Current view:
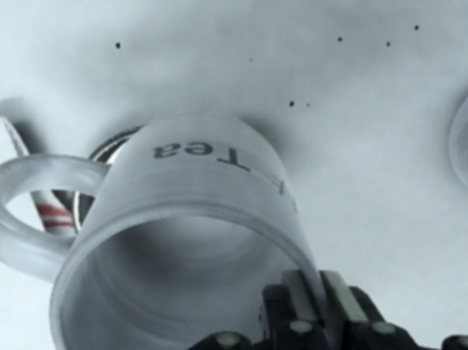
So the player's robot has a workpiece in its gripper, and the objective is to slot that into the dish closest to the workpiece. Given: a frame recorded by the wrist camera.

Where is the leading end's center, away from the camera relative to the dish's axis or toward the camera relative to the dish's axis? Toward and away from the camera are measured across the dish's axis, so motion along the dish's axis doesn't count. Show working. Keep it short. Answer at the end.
Leading end at (197, 199), dish at (165, 218)
Gap along the axis ≈ 25.9 mm
Pushed straight in, it lands at (200, 180)
Its miss has a component of 44.3 px toward the camera
Scale that way ≈ 1.83 px/mm
Offset = 44.3 / 1.83 = 24.2 mm
Answer: toward

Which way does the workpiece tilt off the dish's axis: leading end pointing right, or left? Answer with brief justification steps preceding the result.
Leading end at (197, 199)
50 mm back along its center line: (194, 254)
If it were straight, that would be at (191, 248)
The difference has a component of 3.9 px right
At about 2.72 px/mm, that's 3.9 / 2.72 = 1.4 mm
Its back end leans asin(1.4 / 50) = 2° that way, so its leading end points left
Answer: left

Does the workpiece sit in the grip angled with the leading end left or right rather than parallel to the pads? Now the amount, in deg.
0 deg

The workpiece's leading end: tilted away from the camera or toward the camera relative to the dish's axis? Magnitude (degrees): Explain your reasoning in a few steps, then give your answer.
If it were straight, the workpiece would be seen about 22° from end-on
It's seen about 24° from end-on
Its back end leans 24 - 22 = 2° away from the camera, so its leading end points toward the camera
Answer: toward, 2 deg
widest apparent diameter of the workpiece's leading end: 180 px
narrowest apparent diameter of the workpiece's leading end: 163 px
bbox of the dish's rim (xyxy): [79, 132, 251, 292]
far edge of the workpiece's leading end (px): (181, 273)
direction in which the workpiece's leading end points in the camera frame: [0.02, -0.46, 0.89]
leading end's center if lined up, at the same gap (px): (160, 240)
